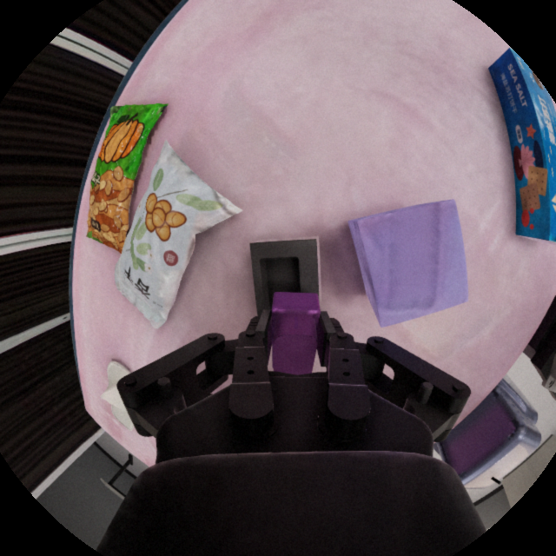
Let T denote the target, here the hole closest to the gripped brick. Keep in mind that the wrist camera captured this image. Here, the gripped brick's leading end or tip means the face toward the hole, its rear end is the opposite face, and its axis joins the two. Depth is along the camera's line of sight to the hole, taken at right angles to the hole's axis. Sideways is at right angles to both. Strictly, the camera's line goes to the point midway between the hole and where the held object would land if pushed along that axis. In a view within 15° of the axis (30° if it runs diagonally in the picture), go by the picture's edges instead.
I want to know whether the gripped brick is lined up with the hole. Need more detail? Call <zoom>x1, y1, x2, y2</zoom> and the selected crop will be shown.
<zoom>190, 200, 390, 400</zoom>
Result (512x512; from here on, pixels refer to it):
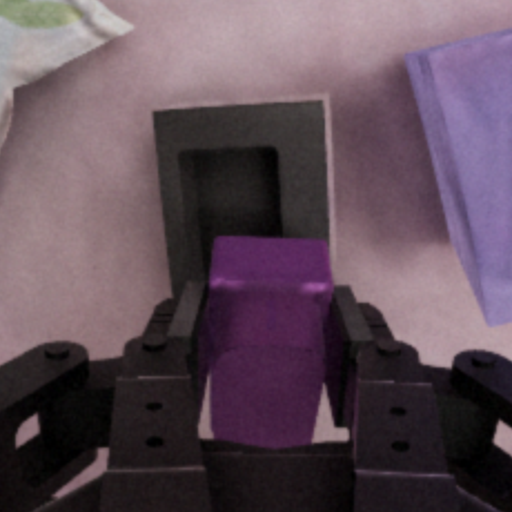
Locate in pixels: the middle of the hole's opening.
(234, 248)
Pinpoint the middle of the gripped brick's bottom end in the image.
(264, 324)
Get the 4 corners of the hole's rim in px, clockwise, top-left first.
(177, 150), (277, 145), (287, 339), (196, 337)
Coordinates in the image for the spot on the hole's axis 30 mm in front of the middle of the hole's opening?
(210, 284)
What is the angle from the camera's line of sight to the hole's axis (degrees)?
22.5 deg
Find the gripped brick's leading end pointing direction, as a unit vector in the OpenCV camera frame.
[0.05, -0.52, 0.85]
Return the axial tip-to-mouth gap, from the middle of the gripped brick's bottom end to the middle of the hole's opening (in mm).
17.5 mm
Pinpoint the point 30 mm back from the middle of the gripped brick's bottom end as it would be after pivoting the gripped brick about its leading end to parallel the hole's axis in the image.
(244, 377)
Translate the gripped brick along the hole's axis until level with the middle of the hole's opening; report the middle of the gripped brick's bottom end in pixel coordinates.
(273, 300)
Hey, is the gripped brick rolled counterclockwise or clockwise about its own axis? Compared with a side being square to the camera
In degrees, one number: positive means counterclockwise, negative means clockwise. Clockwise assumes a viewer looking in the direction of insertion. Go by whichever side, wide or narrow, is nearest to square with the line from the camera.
-3.1
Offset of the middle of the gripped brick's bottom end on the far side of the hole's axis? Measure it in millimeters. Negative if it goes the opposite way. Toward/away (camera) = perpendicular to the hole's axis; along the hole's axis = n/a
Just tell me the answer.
10.3
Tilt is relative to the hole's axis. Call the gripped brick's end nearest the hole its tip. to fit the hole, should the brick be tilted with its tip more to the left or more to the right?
right
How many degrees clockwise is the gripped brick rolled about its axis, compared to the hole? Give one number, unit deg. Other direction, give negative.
7.7
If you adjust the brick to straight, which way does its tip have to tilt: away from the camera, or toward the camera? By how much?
Away from the camera, 12.2 degrees
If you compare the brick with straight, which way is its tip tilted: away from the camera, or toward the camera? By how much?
Toward the camera, 12.2 degrees
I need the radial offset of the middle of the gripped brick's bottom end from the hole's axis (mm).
21.2 mm
